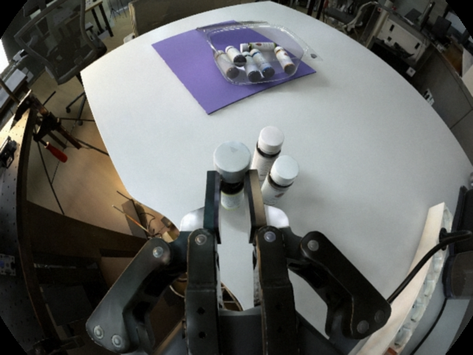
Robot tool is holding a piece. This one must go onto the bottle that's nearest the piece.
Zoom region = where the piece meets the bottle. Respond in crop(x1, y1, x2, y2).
crop(180, 120, 280, 220)
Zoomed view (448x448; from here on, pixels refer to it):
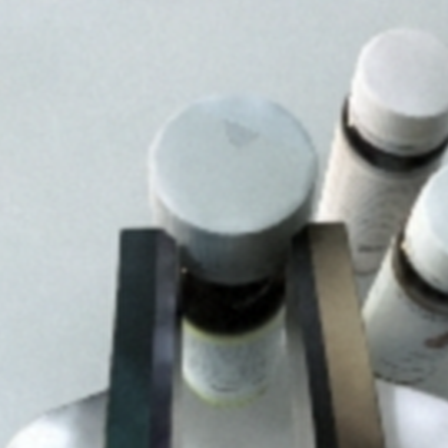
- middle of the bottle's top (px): (229, 254)
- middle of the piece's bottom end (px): (231, 213)
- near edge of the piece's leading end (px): (231, 284)
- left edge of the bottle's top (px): (182, 254)
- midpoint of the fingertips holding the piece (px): (234, 273)
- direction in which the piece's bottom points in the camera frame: [-0.03, 0.44, 0.90]
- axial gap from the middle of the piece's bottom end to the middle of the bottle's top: 32 mm
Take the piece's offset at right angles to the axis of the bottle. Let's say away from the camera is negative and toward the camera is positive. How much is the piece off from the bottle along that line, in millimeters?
+7 mm
